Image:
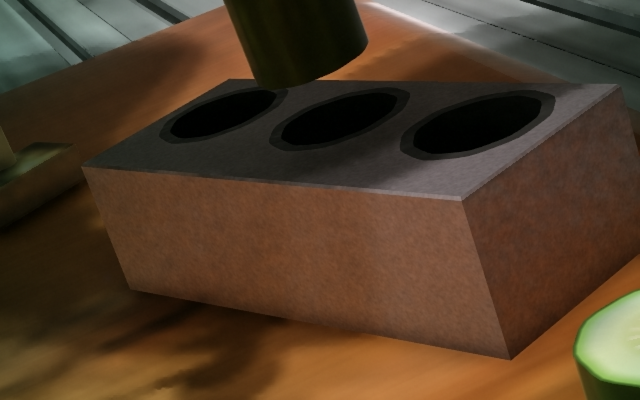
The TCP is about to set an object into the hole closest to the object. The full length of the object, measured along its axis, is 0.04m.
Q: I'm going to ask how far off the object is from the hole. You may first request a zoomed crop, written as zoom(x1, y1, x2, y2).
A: zoom(260, 0, 470, 210)
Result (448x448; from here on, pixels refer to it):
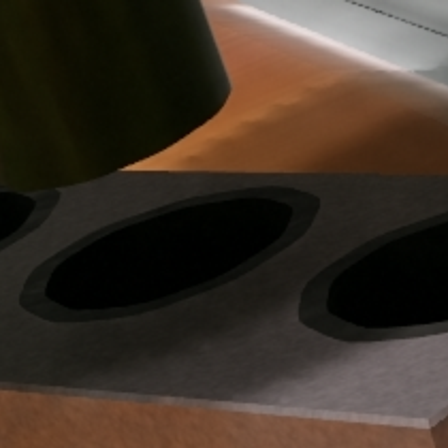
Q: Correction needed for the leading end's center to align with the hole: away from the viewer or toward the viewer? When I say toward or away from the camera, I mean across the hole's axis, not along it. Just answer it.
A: Toward
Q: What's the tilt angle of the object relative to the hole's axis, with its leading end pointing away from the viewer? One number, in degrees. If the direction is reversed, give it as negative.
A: +1
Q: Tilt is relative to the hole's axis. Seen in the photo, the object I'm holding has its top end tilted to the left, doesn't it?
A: Yes
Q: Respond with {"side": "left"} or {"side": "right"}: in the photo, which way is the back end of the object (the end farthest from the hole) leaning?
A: {"side": "left"}
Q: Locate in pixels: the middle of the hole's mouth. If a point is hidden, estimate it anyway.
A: (167,252)
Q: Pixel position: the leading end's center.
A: (110,132)
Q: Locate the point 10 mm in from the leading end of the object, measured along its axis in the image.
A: (77,47)
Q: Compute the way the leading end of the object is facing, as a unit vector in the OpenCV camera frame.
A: [0.34, 0.86, 0.37]
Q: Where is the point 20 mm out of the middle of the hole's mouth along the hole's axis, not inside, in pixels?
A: (109,80)
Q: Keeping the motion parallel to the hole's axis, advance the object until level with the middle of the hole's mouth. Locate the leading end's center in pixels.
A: (149,250)
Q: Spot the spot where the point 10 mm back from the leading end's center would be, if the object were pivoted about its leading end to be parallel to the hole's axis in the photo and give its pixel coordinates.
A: (81,45)
